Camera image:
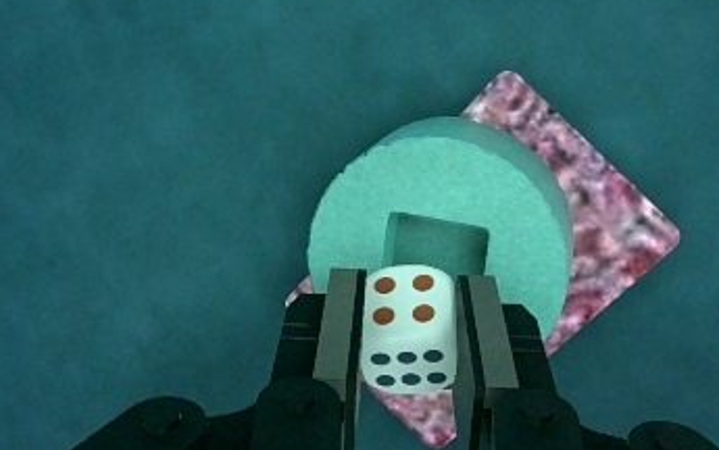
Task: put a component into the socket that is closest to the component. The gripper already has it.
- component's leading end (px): (410, 292)
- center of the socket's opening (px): (432, 267)
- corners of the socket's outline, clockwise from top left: (387, 209), (490, 228), (476, 325), (377, 305)
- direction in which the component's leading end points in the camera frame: [0.06, -0.68, 0.73]
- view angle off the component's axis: 50 degrees
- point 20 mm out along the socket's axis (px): (412, 300)
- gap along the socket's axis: 22.0 mm
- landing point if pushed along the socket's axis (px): (433, 257)
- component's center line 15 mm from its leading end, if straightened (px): (392, 321)
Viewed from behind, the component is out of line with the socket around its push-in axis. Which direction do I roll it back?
Clockwise
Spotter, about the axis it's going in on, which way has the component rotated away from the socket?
Counterclockwise
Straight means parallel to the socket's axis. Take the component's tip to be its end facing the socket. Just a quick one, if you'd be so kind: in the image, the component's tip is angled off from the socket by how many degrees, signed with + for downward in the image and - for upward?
-29°
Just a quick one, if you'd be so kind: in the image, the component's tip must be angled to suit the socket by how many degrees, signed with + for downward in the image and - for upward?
+29°
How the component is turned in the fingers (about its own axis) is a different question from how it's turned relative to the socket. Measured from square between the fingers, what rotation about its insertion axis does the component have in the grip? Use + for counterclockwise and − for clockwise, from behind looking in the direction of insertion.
10°
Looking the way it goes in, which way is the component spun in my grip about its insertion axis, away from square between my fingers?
Counterclockwise
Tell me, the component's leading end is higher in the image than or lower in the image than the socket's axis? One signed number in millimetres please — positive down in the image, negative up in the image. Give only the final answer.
-2.4
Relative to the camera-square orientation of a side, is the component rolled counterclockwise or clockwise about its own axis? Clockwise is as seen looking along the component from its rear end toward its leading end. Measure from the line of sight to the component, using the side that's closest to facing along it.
counterclockwise
